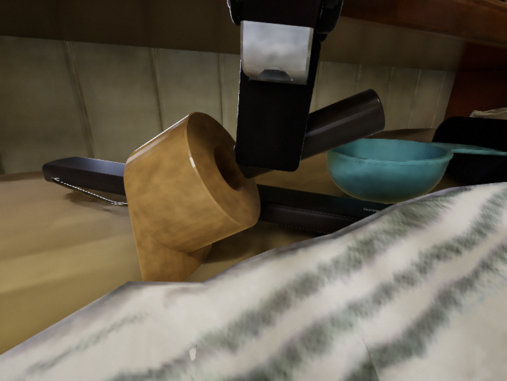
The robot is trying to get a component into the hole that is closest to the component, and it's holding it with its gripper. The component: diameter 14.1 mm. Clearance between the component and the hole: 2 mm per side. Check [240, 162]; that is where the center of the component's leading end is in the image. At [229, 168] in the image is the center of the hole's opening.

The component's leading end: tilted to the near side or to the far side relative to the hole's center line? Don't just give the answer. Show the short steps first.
Leading end at [240, 162]
50 mm back along its center line: [378, 109]
If it were straight, that would be at [374, 91]
The difference has a component of 1.8 px to the far side
At about 0.77 px/mm, that's 1.8 / 0.77 = 2.3 mm
Its back end leans asin(2.3 / 50) = 3° that way, so its leading end points to the near side
=> Near side
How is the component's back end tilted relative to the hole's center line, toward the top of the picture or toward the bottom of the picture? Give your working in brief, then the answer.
Leading end at [240, 162]
50 mm back along its center line: [378, 109]
If it were straight, that would be at [374, 91]
The difference has a component of 17.4 px toward the bottom of the picture
At about 3.18 px/mm, that's 17.4 / 3.18 = 5.5 mm
Its back end leans asin(5.5 / 50) = 6° that way, so its leading end points toward the top of the picture
=> Down
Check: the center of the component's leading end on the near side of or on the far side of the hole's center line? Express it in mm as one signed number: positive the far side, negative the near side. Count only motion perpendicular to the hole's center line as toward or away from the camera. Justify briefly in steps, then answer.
Leading end at [240, 162], hole at [229, 168]
Gap along the axis ≈ 1.9 mm
Pushed straight in, it lands at [236, 165]
Its miss has a component of 7.4 px to the far side
Scale that way ≈ 0.99 px/mm
Offset = 7.4 / 0.99 = 7.5 mm
=> 7.5
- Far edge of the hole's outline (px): [237, 163]
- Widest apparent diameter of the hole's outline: 52 px
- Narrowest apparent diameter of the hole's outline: 19 px
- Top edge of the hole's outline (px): [217, 144]
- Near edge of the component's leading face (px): [235, 165]
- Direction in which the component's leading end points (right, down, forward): [-0.91, 0.32, 0.28]
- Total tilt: 7°
